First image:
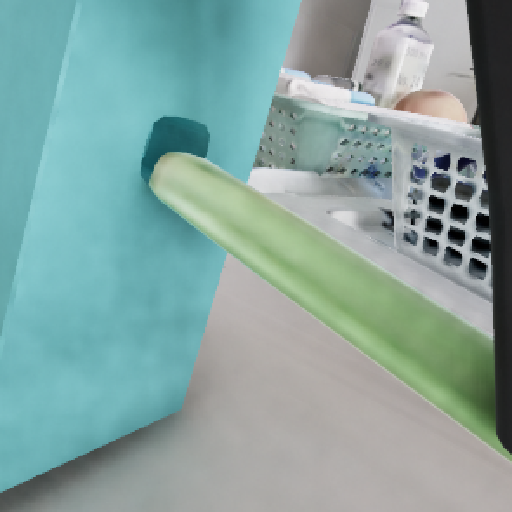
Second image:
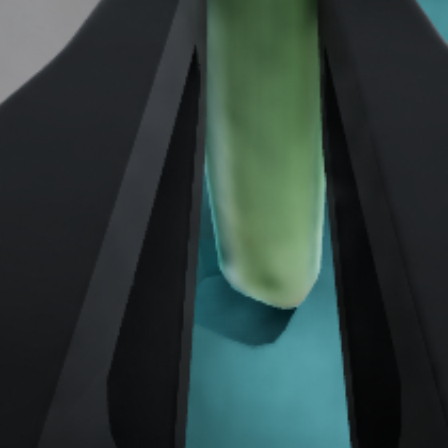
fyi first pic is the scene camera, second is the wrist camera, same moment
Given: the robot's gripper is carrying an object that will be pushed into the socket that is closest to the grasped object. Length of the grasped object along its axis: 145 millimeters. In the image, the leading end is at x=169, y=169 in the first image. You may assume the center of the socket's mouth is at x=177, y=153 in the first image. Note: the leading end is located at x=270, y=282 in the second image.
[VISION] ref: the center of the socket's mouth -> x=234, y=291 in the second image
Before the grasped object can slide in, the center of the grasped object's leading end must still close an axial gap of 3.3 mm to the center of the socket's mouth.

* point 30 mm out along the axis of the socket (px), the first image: x=300, y=199
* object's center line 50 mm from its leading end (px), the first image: x=404, y=329
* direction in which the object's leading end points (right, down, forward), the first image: [-0.72, -0.48, 0.50]
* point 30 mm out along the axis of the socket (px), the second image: x=222, y=222
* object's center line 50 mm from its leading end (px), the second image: x=261, y=68
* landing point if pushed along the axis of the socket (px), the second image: x=271, y=288
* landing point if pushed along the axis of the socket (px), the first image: x=158, y=164

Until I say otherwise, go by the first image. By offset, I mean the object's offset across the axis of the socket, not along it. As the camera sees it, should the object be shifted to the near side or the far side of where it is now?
the far side

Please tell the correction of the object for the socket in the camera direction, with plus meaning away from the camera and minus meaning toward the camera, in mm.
+4.2 mm

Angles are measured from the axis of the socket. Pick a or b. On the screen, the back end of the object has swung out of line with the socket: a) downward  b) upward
a

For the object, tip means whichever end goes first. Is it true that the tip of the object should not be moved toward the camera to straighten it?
Yes

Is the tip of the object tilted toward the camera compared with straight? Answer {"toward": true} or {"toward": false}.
{"toward": true}
